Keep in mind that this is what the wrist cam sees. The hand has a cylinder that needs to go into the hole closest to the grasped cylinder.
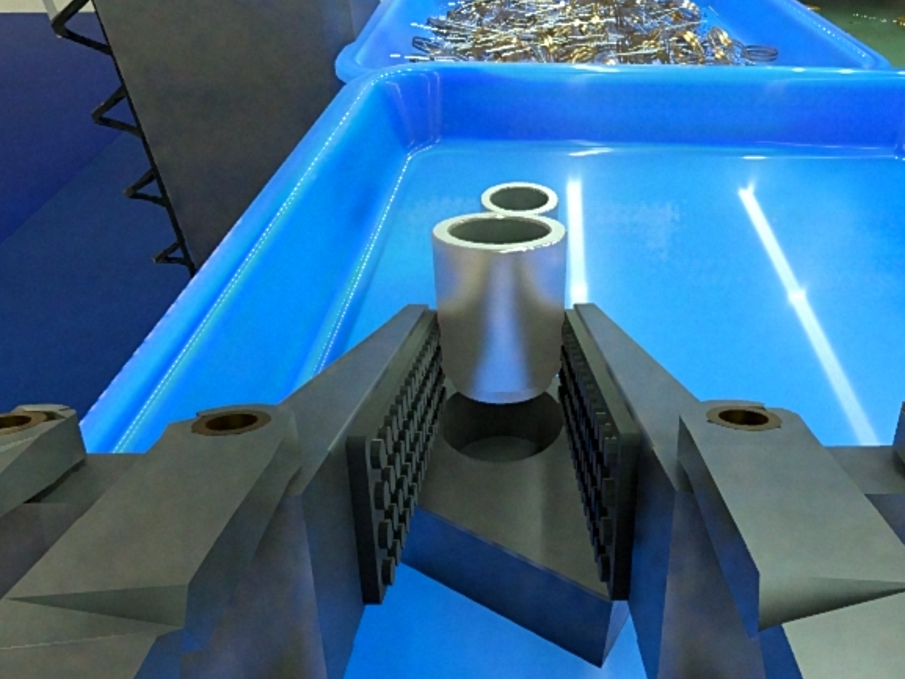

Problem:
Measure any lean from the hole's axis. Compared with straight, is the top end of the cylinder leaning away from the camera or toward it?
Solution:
Away

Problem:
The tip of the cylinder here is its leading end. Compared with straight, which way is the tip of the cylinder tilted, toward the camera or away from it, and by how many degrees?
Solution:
Toward the camera, 10°

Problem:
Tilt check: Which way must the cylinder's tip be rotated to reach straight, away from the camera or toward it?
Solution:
The tip must be rotated 10° away from the camera.
